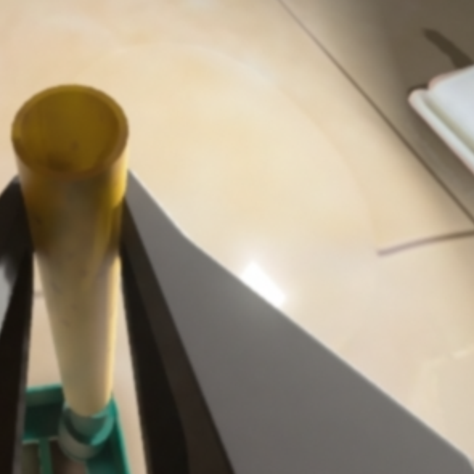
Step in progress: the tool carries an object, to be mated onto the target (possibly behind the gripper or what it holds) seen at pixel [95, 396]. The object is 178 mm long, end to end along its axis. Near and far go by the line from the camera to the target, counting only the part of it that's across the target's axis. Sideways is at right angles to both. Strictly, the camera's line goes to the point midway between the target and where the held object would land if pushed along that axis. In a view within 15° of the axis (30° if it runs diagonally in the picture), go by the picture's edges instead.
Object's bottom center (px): [87, 387]
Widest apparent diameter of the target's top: 42 px
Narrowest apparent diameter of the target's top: 36 px
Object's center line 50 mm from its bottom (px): [84, 352]
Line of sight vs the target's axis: 19 degrees
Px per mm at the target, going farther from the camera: 2.6
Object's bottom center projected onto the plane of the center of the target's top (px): [84, 396]
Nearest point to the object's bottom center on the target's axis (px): [98, 387]
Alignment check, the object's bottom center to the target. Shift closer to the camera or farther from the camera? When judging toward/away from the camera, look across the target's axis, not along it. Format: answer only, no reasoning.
Farther
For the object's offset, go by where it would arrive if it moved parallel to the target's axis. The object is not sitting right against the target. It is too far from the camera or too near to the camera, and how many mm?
Too near to the camera, by 1.9 mm.
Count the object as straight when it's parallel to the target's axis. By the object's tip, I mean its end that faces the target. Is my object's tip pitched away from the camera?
Yes.
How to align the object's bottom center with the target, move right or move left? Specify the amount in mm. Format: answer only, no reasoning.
Right, 4.1 mm
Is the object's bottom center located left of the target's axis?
Yes
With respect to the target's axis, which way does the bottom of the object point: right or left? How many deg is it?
Right, 5 degrees
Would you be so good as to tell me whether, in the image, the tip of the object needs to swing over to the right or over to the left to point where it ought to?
It needs to swing 5° over to the left.
